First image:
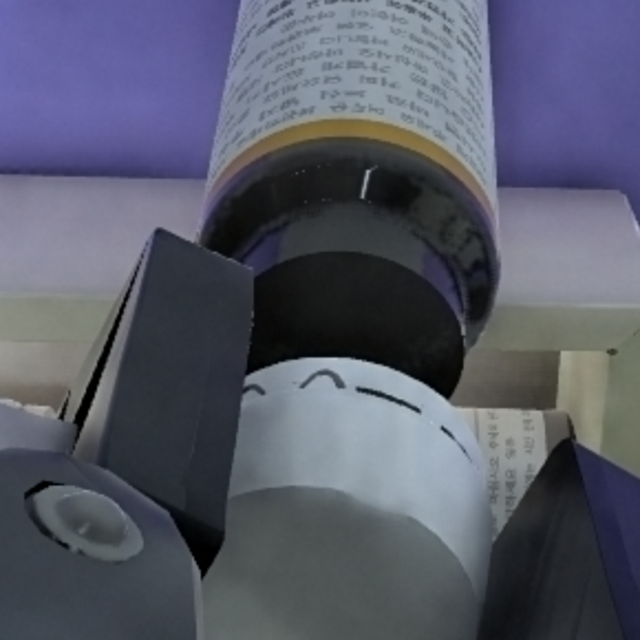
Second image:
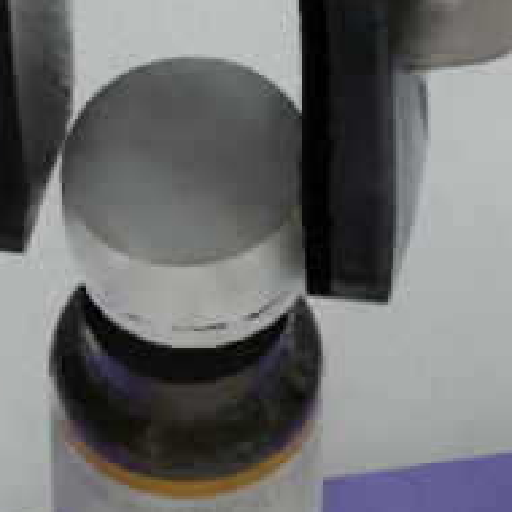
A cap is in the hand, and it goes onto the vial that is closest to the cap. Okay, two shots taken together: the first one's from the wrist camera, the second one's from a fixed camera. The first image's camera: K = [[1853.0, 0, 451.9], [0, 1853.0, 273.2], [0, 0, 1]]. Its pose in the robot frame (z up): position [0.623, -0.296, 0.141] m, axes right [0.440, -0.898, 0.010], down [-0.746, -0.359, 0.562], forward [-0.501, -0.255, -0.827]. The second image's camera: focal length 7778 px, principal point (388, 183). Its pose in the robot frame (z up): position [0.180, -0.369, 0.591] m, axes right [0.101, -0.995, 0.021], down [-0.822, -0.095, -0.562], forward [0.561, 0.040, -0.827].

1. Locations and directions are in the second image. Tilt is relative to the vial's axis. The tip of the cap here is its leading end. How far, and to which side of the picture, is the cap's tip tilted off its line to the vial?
4° to the right
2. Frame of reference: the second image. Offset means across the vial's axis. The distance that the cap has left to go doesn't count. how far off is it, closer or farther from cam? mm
closer, 2.1 mm
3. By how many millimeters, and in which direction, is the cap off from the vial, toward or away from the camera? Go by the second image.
2.1 mm toward the camera
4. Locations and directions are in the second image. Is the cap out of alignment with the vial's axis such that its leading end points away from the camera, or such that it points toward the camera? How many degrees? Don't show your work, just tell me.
Away, 2°
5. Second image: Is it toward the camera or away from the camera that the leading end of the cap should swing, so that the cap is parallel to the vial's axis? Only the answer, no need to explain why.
Toward
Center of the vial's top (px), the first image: (341, 353)
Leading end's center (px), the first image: (339, 473)
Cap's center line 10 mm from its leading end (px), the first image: (321, 573)
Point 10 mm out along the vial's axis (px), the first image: (336, 439)
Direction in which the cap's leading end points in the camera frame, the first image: [0.06, -0.57, 0.82]
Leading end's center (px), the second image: (197, 245)
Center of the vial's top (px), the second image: (186, 294)
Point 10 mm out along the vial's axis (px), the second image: (186, 230)
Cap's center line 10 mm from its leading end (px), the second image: (189, 181)
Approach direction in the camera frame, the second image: [-0.02, 0.56, 0.83]
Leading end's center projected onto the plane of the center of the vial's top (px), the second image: (197, 315)
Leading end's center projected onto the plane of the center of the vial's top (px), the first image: (344, 378)
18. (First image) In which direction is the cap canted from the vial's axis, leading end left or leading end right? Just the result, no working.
Right
